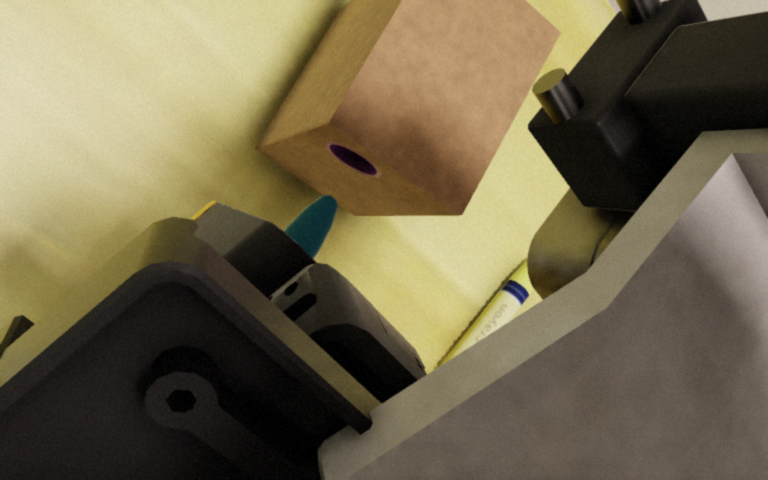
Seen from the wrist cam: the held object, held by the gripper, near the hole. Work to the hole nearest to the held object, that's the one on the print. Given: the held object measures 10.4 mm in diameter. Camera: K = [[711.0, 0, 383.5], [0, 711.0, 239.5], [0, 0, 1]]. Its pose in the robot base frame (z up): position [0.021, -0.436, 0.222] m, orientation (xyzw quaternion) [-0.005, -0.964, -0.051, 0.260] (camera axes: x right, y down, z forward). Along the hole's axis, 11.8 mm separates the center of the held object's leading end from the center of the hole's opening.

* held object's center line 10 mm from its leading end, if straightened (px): [311, 233]

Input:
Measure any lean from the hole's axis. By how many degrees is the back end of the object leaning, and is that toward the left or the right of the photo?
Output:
5°, toward the left.

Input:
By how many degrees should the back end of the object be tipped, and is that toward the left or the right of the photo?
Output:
5°, toward the right.

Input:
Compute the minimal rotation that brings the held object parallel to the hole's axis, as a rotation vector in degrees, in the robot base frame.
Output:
[-7, 5, 10]
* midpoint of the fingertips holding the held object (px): [259, 295]
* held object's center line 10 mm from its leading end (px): [309, 229]
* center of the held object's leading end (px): [331, 199]
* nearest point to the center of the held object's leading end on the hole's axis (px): [330, 198]
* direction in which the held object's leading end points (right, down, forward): [0.52, -0.77, 0.38]
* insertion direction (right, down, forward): [0.48, -0.86, 0.19]
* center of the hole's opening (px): [353, 159]

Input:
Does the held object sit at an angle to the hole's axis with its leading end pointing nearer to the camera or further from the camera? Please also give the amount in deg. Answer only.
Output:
12 degrees further

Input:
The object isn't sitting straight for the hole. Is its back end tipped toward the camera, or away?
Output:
Toward

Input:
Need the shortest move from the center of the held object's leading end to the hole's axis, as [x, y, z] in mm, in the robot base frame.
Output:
[0.3, -0.2, -0.2]
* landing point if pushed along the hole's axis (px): [354, 160]
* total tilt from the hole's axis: 13 degrees
